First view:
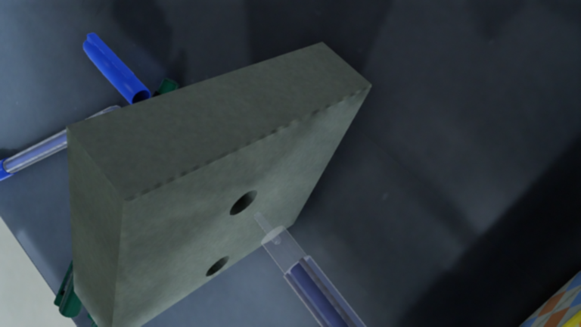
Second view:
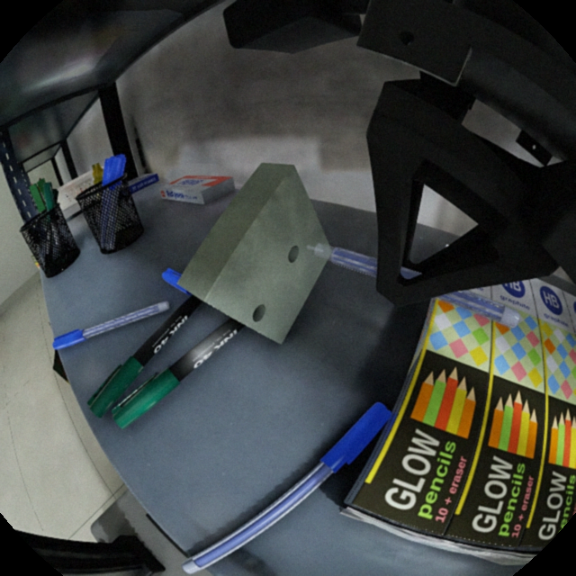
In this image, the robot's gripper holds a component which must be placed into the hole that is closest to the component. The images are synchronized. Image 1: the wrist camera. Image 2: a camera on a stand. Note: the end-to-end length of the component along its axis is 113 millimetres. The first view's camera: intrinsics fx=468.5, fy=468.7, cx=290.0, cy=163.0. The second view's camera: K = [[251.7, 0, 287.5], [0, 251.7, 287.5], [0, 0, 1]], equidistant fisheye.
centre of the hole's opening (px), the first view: (243, 202)
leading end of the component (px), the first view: (256, 213)
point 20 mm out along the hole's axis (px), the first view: (288, 252)
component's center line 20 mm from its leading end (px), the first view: (300, 270)
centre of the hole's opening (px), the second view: (293, 254)
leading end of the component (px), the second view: (306, 246)
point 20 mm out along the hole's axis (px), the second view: (324, 264)
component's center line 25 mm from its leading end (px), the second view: (346, 258)
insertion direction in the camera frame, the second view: [-0.80, -0.34, 0.50]
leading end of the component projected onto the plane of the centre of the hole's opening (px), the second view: (296, 243)
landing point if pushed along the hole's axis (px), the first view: (240, 195)

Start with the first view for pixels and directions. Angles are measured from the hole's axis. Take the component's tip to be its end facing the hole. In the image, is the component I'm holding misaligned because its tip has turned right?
Yes

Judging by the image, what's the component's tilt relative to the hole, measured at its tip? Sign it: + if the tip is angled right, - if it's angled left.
4°

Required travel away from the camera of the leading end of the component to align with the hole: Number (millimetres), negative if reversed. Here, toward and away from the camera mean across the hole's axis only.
6.4
